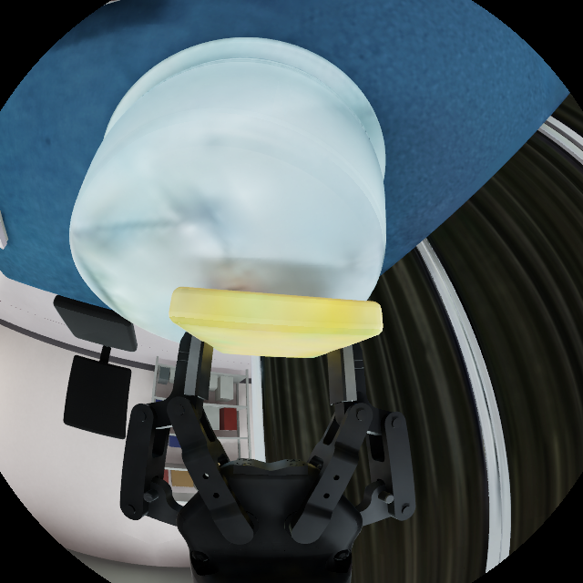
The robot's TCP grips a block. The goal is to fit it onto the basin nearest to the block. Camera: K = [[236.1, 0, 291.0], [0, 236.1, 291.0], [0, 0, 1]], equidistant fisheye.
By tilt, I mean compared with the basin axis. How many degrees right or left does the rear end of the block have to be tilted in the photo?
3° right.

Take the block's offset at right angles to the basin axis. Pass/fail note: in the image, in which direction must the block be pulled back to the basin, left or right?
Left

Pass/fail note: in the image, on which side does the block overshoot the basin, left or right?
Right

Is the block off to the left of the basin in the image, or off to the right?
It's off to the right.

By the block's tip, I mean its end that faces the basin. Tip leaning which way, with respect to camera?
Toward the camera.
